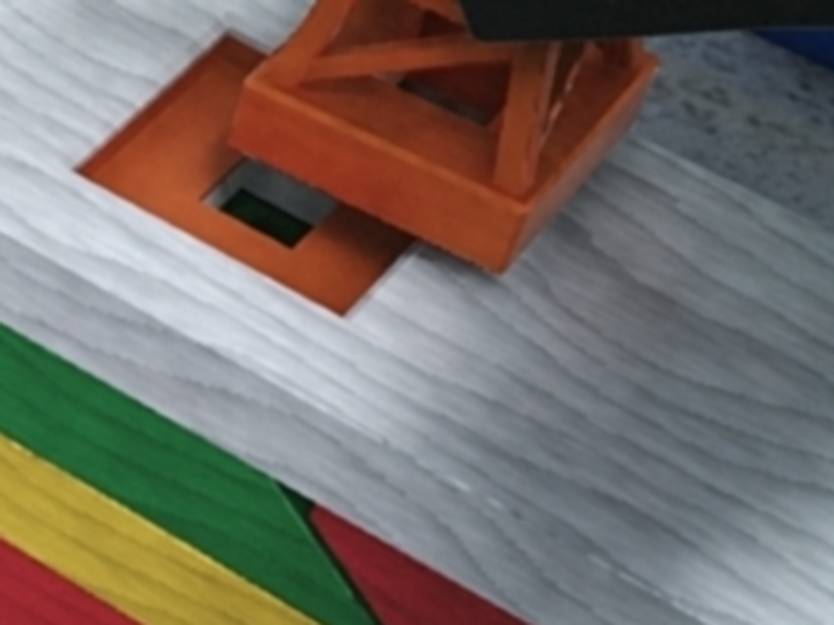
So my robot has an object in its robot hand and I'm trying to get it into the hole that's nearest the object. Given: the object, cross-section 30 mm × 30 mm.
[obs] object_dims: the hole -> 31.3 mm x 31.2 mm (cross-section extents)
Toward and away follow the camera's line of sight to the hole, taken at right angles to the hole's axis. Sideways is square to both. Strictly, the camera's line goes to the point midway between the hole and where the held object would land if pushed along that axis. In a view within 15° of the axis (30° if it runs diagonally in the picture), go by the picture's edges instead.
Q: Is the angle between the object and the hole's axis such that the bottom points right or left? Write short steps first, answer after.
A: Bottom at (430, 137)
10 mm back along its center line: (461, 50)
If it were straight, that would be at (464, 51)
The difference has a component of 3.3 px left
At about 10.69 px/mm, that's 3.3 / 10.69 = 0.3 mm
Its tail end leans asin(0.3 / 10) = 2° that way, so its bottom points right
Answer: right
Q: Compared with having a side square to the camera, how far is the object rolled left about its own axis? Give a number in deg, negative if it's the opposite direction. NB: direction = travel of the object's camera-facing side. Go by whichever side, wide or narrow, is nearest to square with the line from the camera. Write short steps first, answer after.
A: Across its bottom, its midline runs from (297, 76) to (569, 201)
Square to the camera, that would run from (283, 98) to (581, 178)
So it's rolled about 16° left
Answer: 16
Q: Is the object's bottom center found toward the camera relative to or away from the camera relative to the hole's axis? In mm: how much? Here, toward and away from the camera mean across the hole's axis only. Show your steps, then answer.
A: Bottom at (430, 137), hole at (285, 157)
Gap along the axis ≈ 2.0 mm
Pushed straight in, it lands at (424, 154)
Its miss has a component of 41.6 px away from the camera
Scale that way ≈ 6.38 px/mm
Offset = 41.6 / 6.38 = 6.5 mm
Answer: away, 6.5 mm
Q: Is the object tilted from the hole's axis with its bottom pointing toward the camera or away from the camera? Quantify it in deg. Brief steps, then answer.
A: If it were straight, the object would be seen about 55° from end-on
It's seen about 55° from end-on
Its tail end leans 55 - 55 = 0°
Answer: 0°
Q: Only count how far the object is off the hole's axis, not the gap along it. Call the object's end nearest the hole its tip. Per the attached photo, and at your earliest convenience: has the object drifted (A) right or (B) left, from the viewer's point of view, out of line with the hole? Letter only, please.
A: A
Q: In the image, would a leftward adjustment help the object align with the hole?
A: Yes
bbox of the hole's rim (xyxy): [63, 13, 502, 316]
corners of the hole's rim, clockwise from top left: (63, 163), (231, 13), (502, 150), (346, 316)
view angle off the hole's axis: 53°
